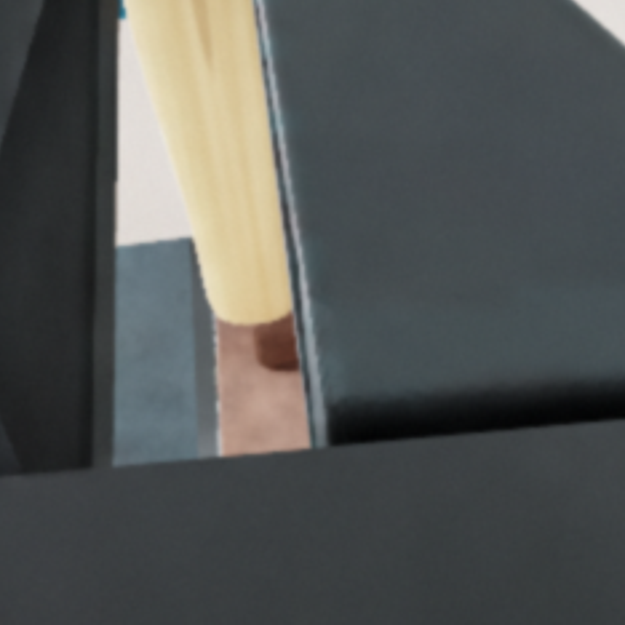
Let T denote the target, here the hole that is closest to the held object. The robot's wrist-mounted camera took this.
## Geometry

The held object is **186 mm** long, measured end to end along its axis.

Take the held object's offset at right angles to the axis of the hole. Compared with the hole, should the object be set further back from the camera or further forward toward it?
Further forward
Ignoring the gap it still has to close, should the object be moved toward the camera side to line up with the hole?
Yes
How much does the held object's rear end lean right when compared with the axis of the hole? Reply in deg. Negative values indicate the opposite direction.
-1
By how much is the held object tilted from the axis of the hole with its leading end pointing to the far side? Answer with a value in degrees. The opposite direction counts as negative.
0
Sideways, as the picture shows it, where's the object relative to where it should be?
Too far left
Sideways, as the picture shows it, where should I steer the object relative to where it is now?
Further right
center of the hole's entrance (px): [309, 339]
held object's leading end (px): [255, 315]
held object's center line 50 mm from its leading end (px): [219, 100]
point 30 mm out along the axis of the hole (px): [301, 231]
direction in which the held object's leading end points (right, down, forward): [0.00, 0.55, 0.83]
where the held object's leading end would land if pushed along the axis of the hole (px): [258, 336]
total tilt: 1°
